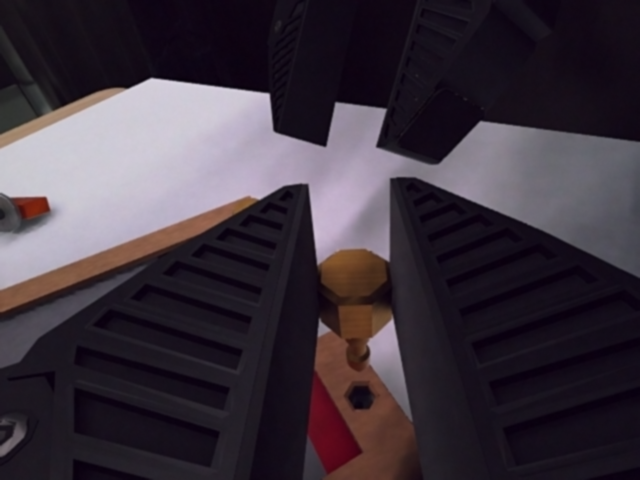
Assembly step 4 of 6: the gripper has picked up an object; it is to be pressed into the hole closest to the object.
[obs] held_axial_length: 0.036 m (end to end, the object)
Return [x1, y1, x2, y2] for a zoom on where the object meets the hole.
[260, 300, 430, 470]
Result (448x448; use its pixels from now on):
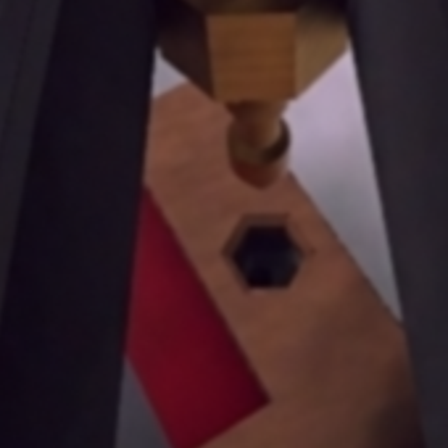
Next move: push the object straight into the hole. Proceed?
Yes. It's lined up and straight, so guide it straight in.
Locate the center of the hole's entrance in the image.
[267, 252]
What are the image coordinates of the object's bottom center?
[260, 178]
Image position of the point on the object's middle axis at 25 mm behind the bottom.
[251, 20]
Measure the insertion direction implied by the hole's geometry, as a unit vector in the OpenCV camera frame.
[0.12, 0.74, 0.66]
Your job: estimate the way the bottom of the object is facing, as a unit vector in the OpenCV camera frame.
[0.10, 0.74, 0.67]
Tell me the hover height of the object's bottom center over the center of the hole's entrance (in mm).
14.9 mm
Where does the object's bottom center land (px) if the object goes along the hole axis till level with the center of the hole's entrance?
[267, 251]
